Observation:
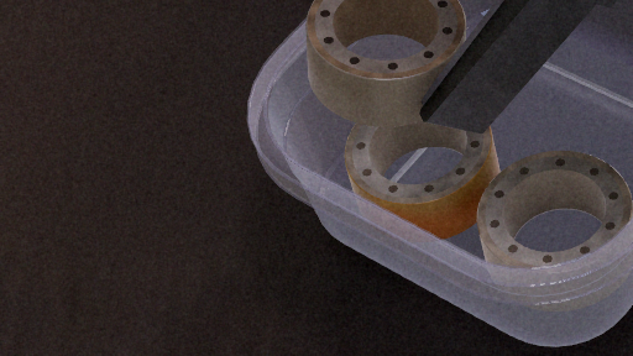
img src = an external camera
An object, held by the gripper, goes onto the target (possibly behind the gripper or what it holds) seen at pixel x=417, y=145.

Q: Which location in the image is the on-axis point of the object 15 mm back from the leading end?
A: (386, 30)

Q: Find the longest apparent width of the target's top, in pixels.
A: 150 px

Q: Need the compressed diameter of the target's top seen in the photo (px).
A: 114 px

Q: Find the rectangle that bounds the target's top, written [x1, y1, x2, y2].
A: [343, 88, 491, 204]

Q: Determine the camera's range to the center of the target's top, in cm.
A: 57.0 cm

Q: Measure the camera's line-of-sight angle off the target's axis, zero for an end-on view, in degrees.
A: 41°

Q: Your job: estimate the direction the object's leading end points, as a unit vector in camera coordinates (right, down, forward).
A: [0.03, 0.66, 0.75]

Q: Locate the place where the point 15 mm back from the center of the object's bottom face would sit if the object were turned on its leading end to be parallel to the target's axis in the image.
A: (375, 32)

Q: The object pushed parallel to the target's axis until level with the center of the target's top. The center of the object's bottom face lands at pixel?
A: (407, 148)

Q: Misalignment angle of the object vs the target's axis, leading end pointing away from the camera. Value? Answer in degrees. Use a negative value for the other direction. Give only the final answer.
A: -1

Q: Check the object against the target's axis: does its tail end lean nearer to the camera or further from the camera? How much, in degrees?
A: further, 1°

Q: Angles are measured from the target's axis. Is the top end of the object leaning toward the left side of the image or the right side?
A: Right side

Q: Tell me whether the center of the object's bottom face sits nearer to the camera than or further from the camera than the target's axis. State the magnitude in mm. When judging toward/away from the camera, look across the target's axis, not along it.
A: 0 mm
